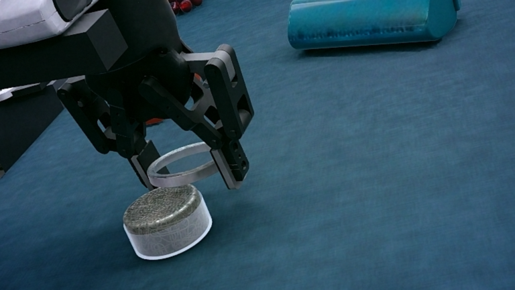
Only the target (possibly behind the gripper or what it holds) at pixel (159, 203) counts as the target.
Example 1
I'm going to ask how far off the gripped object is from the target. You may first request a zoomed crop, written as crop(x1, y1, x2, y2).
crop(50, 20, 290, 260)
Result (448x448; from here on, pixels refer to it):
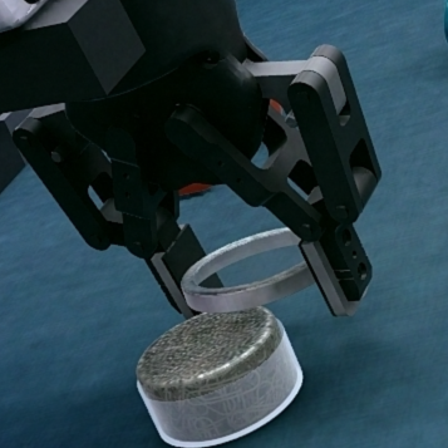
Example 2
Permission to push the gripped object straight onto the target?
Not yet. Tilt the gripped object's rear end 4° left and 4° towards the camera, pivoting on its bottom. Move the gripped object 30 mm left and 20 mm towards the camera. Then slide it straight on.
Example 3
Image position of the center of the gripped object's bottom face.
[263, 276]
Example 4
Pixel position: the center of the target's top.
[204, 342]
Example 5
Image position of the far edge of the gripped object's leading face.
[251, 254]
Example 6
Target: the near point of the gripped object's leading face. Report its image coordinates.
[276, 300]
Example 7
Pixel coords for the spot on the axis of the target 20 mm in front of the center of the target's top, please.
[184, 297]
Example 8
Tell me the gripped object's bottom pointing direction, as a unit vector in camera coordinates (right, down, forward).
[0.27, 0.91, 0.32]
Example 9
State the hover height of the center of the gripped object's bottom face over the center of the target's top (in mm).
7
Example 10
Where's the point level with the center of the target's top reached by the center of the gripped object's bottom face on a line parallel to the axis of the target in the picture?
[269, 290]
